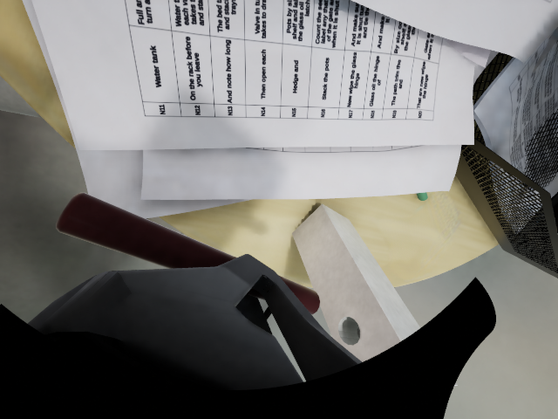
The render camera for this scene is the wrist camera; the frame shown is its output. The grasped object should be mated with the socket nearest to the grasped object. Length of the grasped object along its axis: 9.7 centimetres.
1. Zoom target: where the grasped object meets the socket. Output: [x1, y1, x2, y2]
[270, 250, 400, 380]
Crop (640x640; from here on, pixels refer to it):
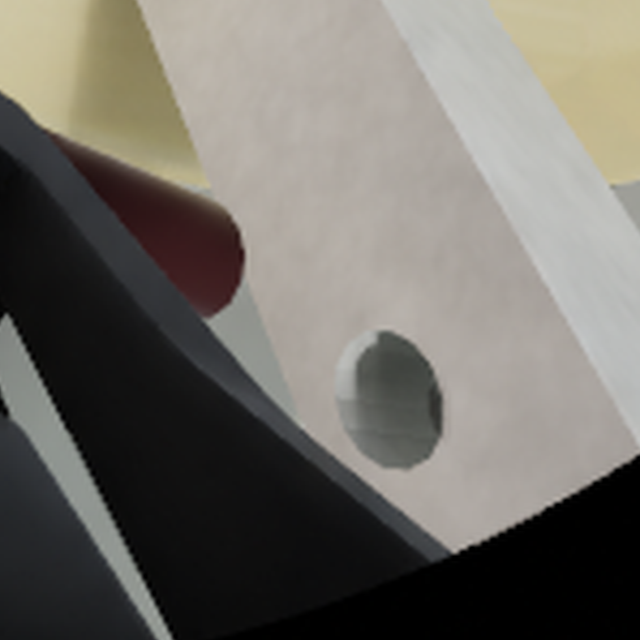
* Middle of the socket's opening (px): [387, 398]
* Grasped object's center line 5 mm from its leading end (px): [172, 247]
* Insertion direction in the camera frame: [0.74, 0.36, 0.57]
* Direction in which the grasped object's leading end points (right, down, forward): [0.70, 0.44, 0.56]
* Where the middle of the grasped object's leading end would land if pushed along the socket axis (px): [417, 309]
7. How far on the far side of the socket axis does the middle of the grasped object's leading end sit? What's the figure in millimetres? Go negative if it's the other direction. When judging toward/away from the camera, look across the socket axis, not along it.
-3.1
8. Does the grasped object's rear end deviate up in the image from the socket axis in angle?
Yes
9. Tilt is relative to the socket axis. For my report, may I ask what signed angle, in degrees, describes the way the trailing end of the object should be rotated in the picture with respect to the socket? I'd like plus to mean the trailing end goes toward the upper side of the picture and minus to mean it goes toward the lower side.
-5°
